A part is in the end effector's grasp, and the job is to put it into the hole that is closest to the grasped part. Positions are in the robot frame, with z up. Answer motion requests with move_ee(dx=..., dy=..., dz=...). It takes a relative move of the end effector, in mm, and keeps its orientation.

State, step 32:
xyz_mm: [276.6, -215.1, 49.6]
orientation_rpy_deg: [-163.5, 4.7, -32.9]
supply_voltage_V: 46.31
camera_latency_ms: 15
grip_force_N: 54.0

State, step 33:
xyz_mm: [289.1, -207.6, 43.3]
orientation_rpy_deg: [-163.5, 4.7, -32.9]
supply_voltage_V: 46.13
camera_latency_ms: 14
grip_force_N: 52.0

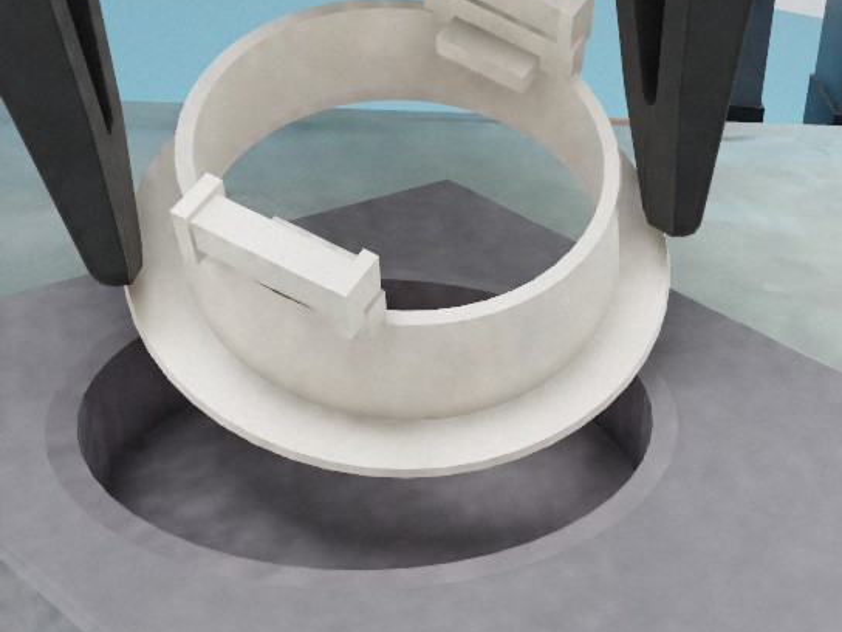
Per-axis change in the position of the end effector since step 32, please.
[12.5, 7.5, -6.3]
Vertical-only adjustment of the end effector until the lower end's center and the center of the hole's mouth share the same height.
move_ee(dx=0.0, dy=0.0, dz=-14.6)
